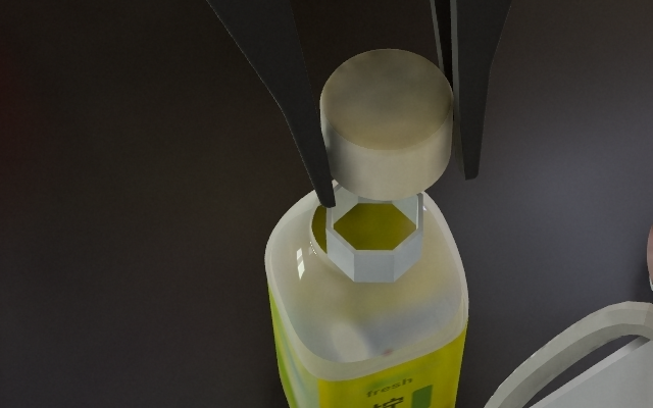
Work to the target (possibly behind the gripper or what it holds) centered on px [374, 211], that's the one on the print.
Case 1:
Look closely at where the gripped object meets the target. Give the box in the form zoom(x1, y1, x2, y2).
zoom(240, 0, 540, 300)
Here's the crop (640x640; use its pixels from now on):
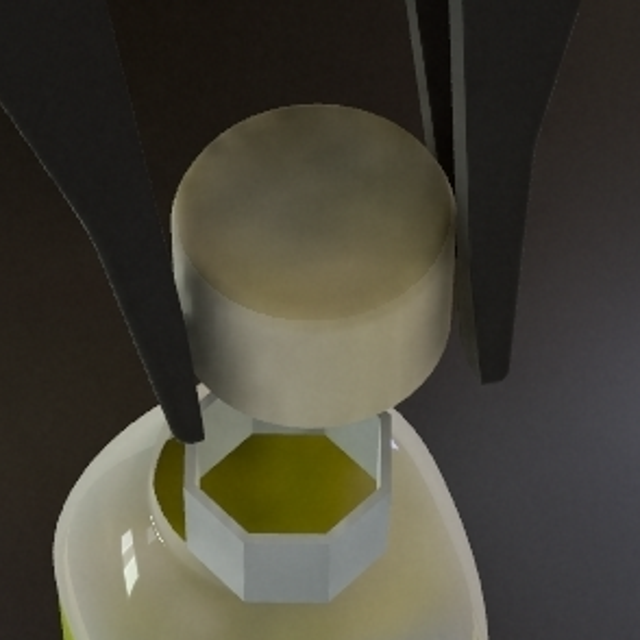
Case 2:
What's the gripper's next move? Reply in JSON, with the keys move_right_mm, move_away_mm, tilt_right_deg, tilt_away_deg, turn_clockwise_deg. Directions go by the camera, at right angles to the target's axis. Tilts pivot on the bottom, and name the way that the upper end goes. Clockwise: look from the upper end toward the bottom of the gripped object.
{"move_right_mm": -3.2, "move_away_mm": -6.0, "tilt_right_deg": 1, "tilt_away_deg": -6, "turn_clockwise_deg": 0}
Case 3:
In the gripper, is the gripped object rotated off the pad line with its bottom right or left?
left
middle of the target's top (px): (287, 451)
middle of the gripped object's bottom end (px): (313, 314)
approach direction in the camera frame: [0.03, 0.47, 0.88]
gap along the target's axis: 24.4 mm
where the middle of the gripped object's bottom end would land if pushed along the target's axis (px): (312, 410)
